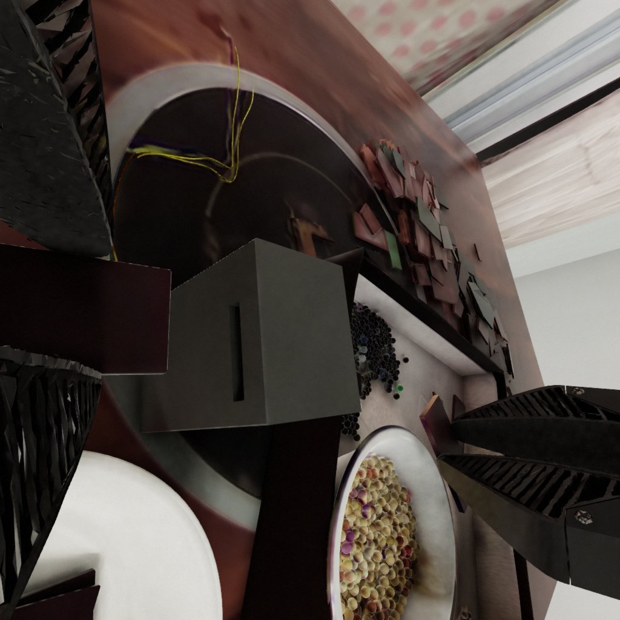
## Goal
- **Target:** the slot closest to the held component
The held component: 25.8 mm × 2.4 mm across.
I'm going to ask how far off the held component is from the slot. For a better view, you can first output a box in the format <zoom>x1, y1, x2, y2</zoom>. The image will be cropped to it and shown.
<zoom>0, 150, 380, 530</zoom>
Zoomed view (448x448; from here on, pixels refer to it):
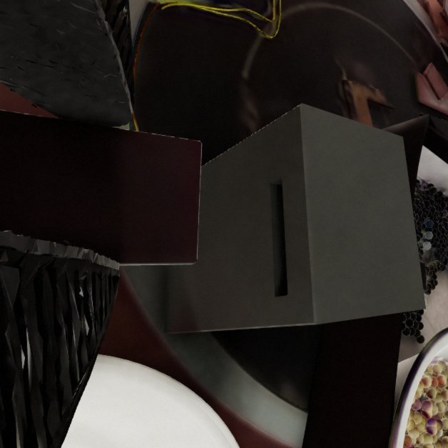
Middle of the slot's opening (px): (278, 236)
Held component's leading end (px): (198, 201)
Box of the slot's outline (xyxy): [269, 177, 287, 297]
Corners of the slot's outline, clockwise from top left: (269, 183), (281, 177), (287, 295), (274, 297)
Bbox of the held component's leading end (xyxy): [194, 140, 202, 264]
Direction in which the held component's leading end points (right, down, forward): [0.78, 0.10, 0.61]
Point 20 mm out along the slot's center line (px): (199, 232)
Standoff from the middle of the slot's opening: 22 mm
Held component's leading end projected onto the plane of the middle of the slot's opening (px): (284, 209)
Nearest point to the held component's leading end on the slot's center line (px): (192, 232)
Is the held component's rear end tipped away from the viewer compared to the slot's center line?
Yes
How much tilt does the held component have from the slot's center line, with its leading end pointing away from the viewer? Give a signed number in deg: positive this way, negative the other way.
-7.6
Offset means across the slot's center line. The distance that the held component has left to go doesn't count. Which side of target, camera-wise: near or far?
Near.
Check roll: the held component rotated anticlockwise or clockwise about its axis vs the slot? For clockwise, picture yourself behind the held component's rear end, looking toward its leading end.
Clockwise
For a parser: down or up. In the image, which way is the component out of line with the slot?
up
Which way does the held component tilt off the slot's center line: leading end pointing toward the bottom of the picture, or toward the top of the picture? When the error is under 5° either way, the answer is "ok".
ok
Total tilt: 7.7°
